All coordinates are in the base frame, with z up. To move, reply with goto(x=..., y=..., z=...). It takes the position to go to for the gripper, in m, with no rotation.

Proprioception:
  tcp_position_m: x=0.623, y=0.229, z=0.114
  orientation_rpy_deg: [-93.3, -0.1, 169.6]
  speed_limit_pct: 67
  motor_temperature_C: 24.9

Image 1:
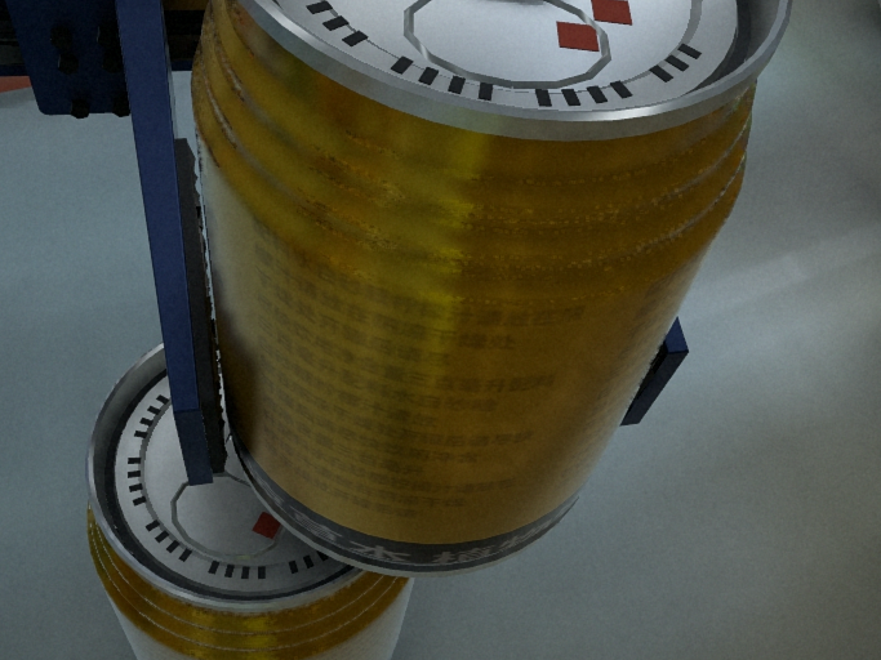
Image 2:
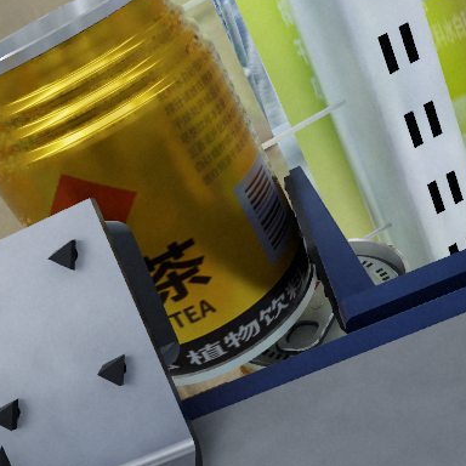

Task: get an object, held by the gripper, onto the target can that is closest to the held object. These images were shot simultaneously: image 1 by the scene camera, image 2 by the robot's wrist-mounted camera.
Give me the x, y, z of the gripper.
x=0.623, y=0.229, z=0.114
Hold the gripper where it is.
goto(x=0.623, y=0.229, z=0.114)
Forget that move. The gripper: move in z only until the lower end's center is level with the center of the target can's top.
goto(x=0.623, y=0.229, z=0.104)
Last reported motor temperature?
24.9 C
